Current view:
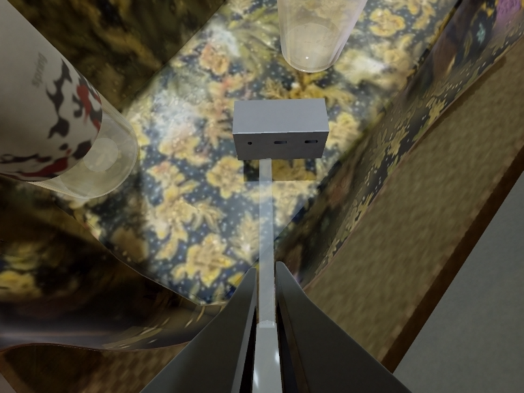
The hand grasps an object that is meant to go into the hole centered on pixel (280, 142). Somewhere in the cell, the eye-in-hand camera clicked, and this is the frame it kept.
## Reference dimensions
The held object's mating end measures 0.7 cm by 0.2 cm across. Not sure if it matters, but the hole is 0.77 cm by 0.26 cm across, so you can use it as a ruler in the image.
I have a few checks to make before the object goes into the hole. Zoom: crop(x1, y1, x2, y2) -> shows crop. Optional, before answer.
crop(220, 120, 320, 220)
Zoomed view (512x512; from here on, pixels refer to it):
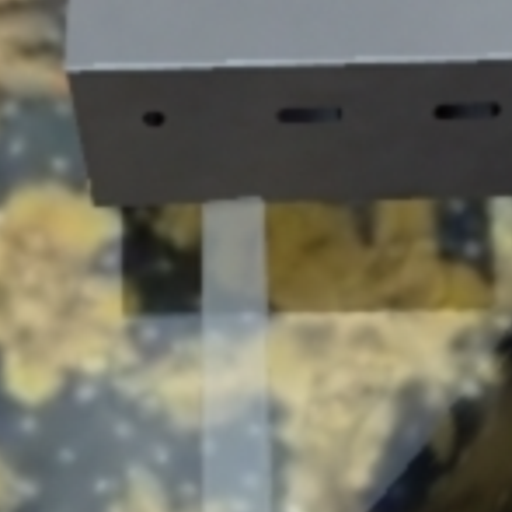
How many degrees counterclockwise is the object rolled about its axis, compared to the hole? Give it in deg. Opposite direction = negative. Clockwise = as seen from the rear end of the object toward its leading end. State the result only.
9
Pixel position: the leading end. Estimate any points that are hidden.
[233, 202]
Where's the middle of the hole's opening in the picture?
[309, 115]
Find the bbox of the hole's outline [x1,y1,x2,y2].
[276, 106, 343, 123]
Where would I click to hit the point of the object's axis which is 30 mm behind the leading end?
[236, 449]
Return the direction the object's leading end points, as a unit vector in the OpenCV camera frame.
[-0.01, -0.89, 0.45]
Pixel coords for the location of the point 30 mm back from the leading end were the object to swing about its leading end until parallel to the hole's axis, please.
[236, 449]
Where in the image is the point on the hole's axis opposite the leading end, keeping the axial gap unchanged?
[313, 200]
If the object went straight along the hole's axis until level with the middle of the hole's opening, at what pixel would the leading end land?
[232, 116]
